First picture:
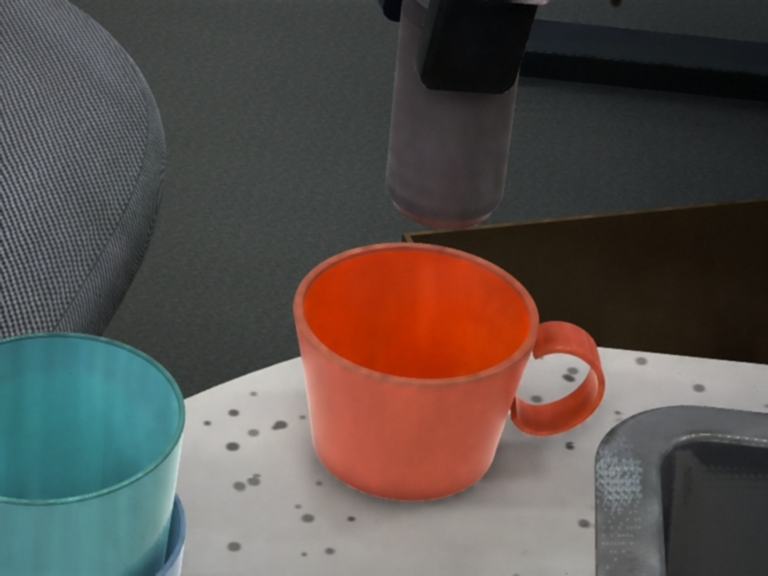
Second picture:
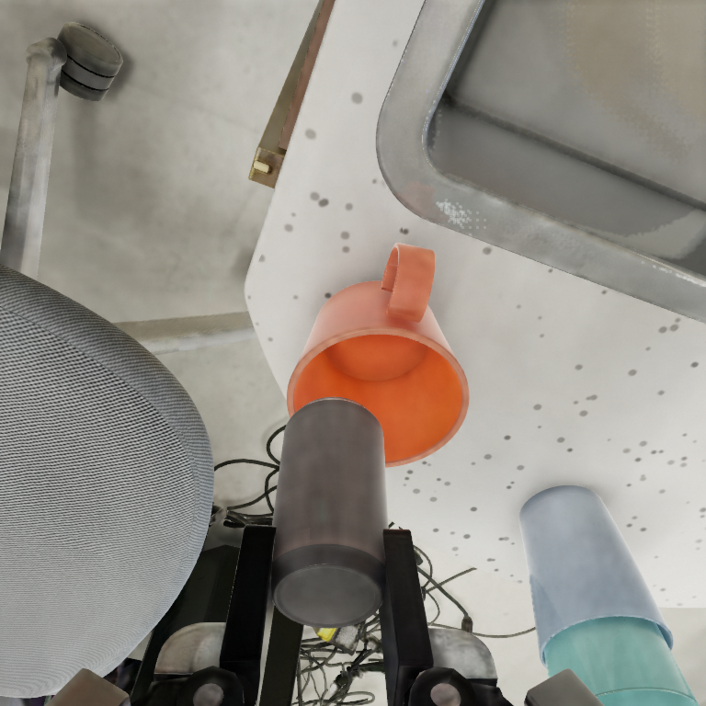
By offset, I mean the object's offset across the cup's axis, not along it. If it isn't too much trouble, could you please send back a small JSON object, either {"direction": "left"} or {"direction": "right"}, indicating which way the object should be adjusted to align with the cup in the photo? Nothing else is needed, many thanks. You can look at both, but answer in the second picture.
{"direction": "right"}
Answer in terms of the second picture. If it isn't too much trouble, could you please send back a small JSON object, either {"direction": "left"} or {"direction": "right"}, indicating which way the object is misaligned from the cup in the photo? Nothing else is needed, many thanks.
{"direction": "left"}
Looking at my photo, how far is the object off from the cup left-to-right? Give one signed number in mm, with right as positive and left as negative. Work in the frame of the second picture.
-13.0 mm
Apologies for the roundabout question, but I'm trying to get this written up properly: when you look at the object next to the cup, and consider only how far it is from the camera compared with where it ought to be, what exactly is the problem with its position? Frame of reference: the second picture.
It's too close to the camera
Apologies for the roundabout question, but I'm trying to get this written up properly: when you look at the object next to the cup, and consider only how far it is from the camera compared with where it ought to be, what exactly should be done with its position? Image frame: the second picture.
Move it farther from the camera
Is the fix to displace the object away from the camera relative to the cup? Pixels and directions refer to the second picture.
Yes
